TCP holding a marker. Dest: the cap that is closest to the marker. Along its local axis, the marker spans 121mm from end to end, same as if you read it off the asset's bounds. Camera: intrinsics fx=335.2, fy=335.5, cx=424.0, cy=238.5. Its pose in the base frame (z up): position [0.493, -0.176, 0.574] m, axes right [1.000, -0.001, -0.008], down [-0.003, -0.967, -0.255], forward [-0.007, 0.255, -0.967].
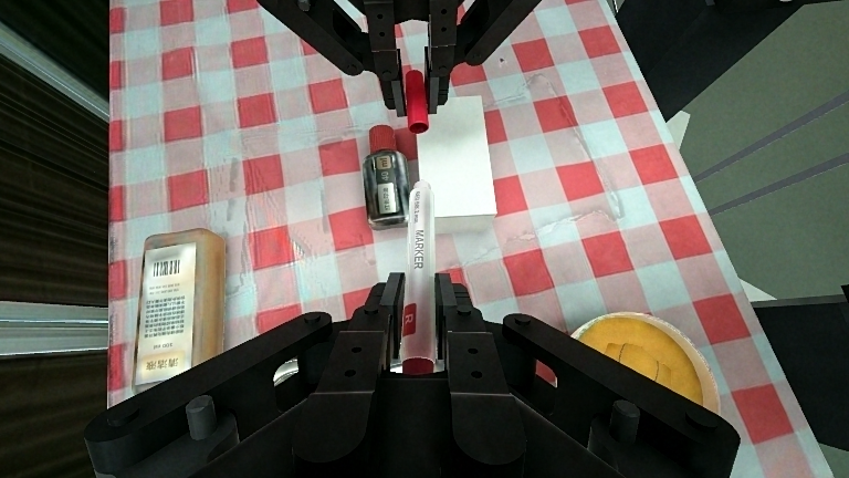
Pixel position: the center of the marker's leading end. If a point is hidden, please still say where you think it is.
(422, 180)
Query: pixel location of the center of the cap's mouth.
(418, 128)
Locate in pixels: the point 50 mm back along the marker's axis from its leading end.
(420, 241)
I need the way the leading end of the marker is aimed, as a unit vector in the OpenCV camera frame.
[0.01, -0.76, 0.65]
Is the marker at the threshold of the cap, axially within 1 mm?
No
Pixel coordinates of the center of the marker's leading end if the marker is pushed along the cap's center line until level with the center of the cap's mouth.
(417, 128)
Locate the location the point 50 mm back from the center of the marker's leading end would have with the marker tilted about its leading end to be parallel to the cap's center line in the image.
(429, 258)
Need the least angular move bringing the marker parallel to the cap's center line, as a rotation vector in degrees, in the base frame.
[26, 2, 5]
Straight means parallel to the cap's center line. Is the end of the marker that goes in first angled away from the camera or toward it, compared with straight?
away
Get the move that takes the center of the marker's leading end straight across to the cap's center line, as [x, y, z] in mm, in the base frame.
[0.5, 0.0, -0.1]
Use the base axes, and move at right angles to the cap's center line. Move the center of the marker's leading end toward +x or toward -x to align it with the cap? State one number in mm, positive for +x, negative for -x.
0.5
